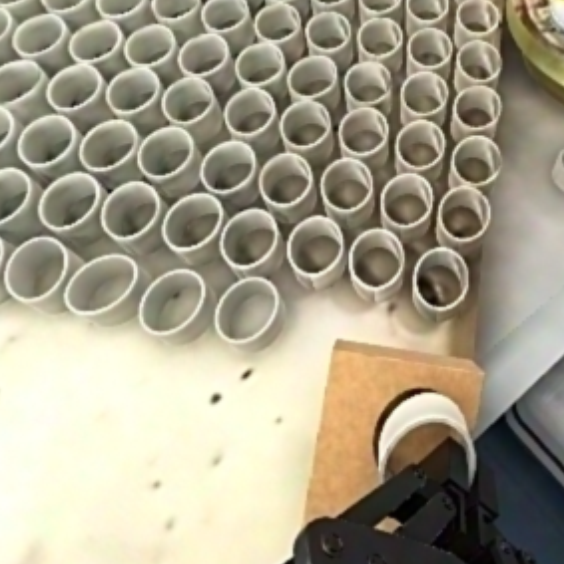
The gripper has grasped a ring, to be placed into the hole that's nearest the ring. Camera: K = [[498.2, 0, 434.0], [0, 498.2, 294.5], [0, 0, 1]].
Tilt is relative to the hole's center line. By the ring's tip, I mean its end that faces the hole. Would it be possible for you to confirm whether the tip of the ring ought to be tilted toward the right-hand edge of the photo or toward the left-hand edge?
It ought to be tilted toward the left-hand edge.
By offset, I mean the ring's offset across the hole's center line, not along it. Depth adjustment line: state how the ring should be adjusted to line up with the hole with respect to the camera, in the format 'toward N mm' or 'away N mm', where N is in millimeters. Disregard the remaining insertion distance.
away 2.2 mm
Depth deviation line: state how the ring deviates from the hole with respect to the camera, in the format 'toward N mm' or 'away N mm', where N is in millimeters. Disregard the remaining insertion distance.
toward 2.2 mm
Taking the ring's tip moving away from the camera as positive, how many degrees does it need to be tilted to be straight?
8°
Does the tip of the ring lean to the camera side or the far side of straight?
It leans to the camera side, by 8°.
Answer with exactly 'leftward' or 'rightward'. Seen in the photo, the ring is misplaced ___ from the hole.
rightward
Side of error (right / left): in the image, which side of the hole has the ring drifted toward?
Right
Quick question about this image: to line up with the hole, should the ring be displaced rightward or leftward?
It should be displaced leftward.
